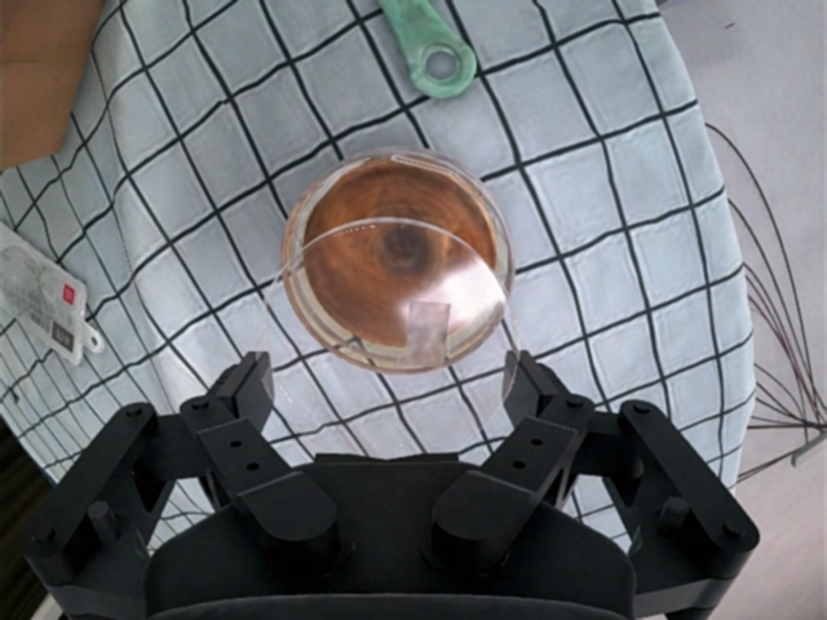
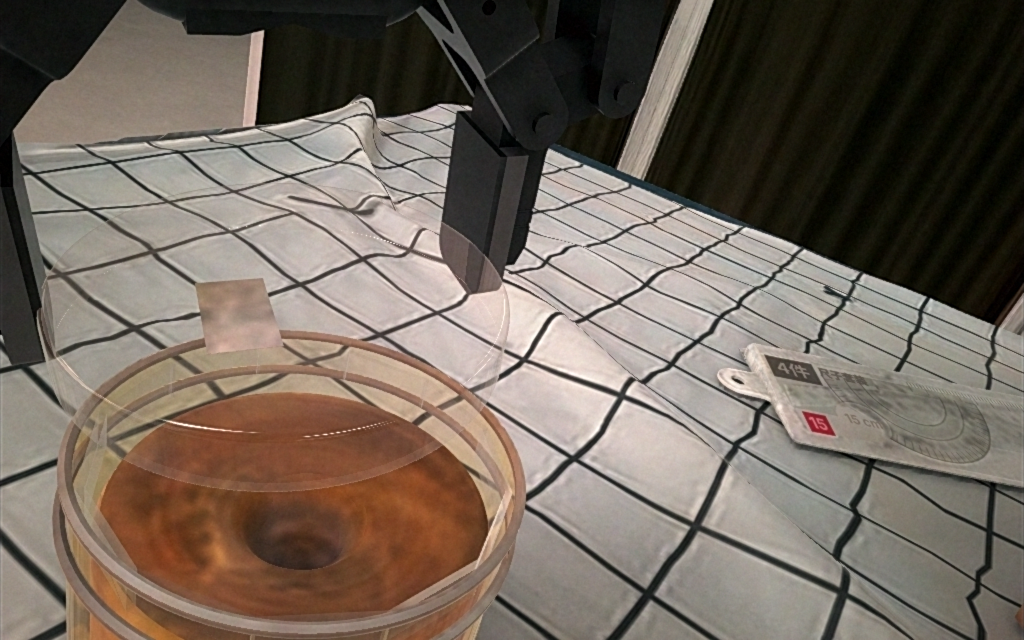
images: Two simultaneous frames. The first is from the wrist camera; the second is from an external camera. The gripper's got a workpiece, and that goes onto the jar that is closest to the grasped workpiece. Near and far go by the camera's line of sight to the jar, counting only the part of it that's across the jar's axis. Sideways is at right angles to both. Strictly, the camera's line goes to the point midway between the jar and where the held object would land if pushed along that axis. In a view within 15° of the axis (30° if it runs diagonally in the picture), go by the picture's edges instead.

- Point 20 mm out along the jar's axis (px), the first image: (383, 293)
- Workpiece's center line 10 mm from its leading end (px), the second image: (293, 288)

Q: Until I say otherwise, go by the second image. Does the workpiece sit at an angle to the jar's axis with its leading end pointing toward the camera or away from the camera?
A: Away
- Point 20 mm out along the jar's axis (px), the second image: (330, 355)
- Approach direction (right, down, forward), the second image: [-0.26, 0.86, 0.45]
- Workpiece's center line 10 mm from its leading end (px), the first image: (387, 357)
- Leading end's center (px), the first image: (387, 344)
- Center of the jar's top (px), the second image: (314, 443)
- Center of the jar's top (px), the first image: (393, 272)
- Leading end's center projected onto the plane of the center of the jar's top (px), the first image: (392, 329)

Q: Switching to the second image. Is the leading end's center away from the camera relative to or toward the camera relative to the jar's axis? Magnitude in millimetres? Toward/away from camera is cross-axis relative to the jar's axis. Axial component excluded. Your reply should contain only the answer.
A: 20.5 mm away

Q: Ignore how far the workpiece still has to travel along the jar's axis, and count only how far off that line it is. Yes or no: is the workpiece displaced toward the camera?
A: No
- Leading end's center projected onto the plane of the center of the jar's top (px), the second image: (286, 377)
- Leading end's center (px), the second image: (293, 329)
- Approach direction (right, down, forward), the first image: [0.10, -0.39, 0.91]

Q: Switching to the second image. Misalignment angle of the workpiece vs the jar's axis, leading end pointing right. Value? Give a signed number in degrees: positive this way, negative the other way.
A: +6

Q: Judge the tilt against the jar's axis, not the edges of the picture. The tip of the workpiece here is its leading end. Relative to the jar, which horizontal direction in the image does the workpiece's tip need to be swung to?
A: Left

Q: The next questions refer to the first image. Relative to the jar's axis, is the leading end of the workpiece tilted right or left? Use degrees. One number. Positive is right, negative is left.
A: -7

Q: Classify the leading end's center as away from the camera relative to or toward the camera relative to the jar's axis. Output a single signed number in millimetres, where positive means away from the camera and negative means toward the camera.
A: +20.7
